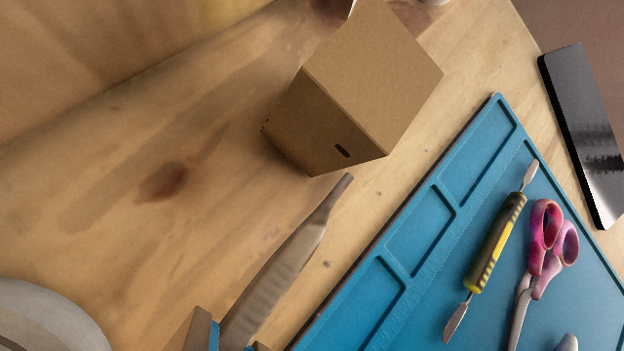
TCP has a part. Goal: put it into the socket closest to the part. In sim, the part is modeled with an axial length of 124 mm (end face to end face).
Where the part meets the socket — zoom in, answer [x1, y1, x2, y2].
[270, 130, 400, 260]
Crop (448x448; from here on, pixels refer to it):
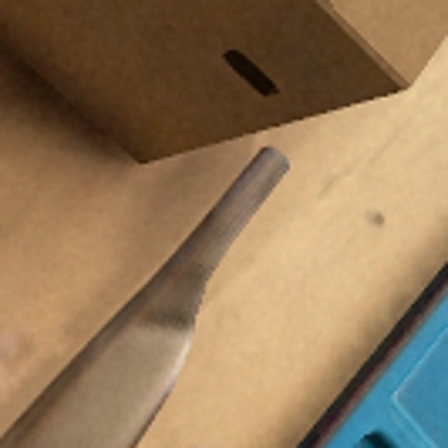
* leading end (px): (279, 151)
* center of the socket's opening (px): (250, 73)
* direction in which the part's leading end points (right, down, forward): [0.60, -0.77, 0.19]
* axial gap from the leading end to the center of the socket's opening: 3.7 mm
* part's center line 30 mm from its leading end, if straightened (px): (100, 396)
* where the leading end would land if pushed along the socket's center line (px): (299, 125)
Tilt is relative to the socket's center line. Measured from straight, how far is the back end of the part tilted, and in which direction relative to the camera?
7°, away from the camera
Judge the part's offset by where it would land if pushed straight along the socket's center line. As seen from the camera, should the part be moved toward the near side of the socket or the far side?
near
